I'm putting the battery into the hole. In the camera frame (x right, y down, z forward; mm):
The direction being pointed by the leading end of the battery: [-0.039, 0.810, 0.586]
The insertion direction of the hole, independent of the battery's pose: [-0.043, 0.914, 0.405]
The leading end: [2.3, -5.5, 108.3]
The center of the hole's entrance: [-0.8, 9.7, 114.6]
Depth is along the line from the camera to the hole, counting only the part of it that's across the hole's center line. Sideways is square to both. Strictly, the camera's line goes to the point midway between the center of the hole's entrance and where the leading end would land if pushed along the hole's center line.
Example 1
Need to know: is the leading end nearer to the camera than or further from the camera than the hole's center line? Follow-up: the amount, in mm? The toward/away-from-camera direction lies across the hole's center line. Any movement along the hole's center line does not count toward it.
0 mm
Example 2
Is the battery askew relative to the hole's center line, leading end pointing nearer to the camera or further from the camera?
further
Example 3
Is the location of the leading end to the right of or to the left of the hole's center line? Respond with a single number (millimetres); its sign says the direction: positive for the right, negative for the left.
2
